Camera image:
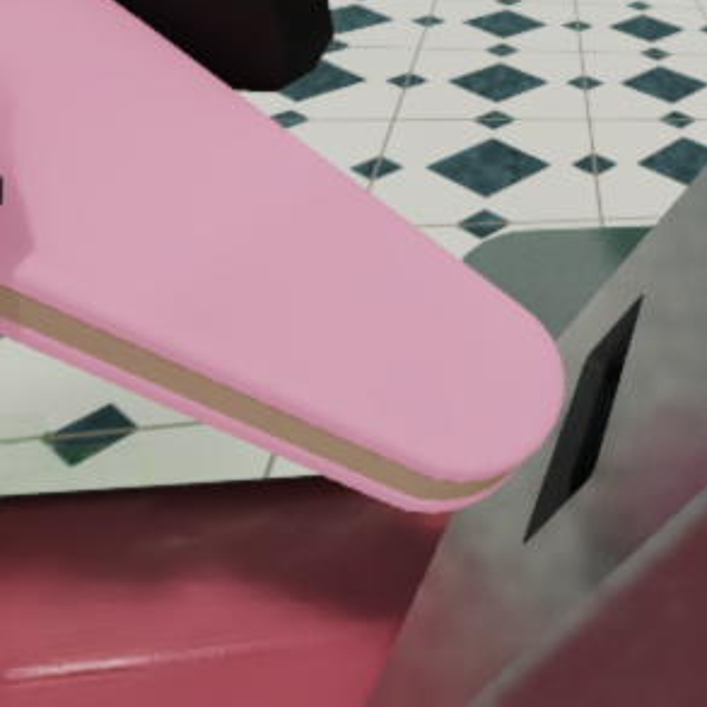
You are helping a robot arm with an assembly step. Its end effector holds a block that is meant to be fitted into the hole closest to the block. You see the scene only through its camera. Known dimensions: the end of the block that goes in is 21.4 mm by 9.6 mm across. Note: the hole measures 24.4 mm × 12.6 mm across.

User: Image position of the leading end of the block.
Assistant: (535, 445)

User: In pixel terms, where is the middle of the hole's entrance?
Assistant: (589, 405)

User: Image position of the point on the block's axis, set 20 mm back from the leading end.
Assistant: (337, 323)

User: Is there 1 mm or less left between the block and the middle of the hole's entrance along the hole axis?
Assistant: No

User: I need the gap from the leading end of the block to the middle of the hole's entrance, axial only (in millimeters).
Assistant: 4

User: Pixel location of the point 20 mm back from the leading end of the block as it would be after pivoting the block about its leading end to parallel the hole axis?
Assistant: (326, 335)

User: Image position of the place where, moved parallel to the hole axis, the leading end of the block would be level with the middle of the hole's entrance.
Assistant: (575, 466)

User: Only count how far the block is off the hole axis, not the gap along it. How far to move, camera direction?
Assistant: 7 mm away from the camera.

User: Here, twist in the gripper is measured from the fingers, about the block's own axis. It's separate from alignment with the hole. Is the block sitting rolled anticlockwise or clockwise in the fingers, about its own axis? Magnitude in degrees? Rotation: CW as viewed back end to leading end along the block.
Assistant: 10 deg clockwise

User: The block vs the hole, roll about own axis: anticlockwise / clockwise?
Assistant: Clockwise

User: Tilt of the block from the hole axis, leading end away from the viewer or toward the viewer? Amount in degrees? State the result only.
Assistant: 4 deg toward

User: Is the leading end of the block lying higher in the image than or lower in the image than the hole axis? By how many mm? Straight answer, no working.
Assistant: 5 mm lower

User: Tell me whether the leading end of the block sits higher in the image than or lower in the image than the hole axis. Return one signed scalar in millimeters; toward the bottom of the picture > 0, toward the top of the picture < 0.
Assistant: 5

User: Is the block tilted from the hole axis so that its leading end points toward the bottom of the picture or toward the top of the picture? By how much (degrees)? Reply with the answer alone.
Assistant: 3 deg down

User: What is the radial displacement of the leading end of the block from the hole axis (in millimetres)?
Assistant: 8
